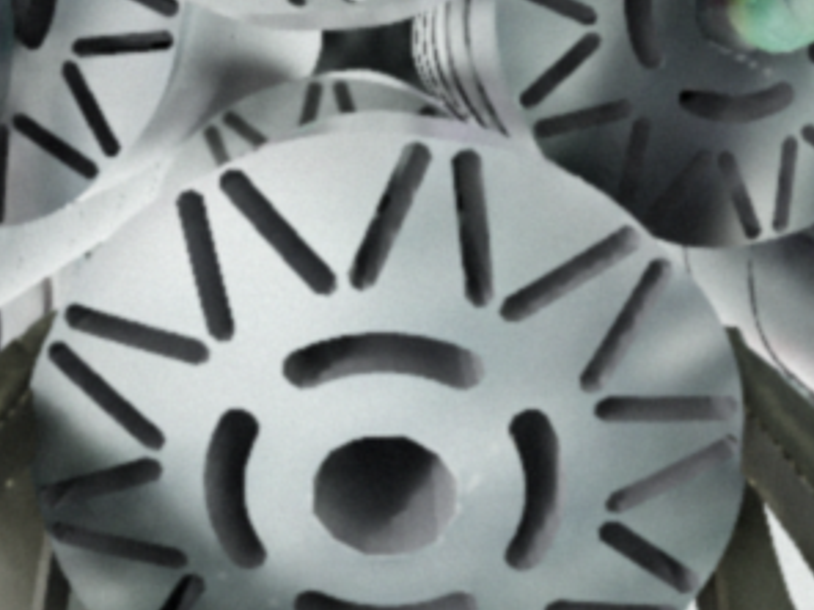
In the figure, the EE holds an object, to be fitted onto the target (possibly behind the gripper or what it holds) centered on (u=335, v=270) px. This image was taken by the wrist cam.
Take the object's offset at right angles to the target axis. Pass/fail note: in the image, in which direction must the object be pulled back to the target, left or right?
Left
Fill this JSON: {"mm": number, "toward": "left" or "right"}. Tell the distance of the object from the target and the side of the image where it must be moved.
{"mm": 10.8, "toward": "left"}
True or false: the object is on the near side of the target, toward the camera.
False
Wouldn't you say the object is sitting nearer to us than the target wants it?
No
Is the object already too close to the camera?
No
